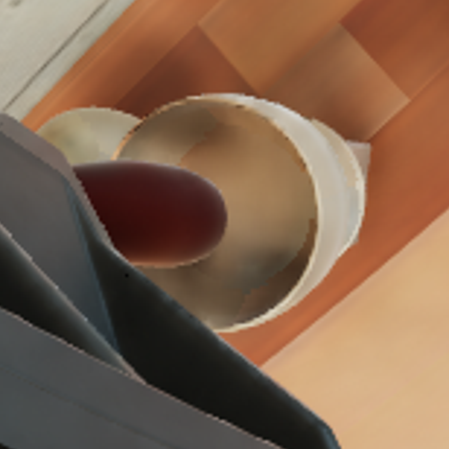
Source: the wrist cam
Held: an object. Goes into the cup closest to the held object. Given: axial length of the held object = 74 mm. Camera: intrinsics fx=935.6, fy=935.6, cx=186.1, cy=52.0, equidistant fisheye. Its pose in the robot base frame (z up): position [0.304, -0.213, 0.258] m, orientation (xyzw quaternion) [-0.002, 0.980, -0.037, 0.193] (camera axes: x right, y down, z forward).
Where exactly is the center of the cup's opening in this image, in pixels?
(205, 215)
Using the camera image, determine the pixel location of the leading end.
(190, 218)
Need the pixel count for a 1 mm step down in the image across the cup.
5.1
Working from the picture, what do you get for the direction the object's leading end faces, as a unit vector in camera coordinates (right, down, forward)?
[0.49, 0.20, 0.85]
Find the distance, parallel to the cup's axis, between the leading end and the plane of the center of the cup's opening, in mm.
2.5 mm
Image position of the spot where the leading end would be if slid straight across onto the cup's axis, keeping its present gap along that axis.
(200, 217)
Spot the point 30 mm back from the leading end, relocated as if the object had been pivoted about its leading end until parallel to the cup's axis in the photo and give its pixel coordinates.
(121, 234)
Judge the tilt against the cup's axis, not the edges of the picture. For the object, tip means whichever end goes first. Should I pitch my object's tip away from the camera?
Yes.
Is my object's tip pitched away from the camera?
No.
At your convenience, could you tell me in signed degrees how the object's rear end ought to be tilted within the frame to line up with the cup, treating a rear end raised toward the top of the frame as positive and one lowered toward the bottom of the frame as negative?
-9°
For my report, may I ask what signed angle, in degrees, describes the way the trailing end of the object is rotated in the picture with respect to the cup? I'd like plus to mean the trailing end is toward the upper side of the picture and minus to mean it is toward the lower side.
+9°
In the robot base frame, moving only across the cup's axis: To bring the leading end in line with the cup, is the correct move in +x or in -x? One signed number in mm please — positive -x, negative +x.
2.2
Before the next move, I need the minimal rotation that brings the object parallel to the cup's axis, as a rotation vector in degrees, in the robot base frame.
[-8, -8, 0]
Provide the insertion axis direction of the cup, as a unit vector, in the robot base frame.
[0.00, 0.00, -1.00]
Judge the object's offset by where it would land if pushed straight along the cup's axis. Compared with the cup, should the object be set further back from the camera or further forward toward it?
Further forward
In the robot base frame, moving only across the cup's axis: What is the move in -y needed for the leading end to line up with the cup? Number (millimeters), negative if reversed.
0.4
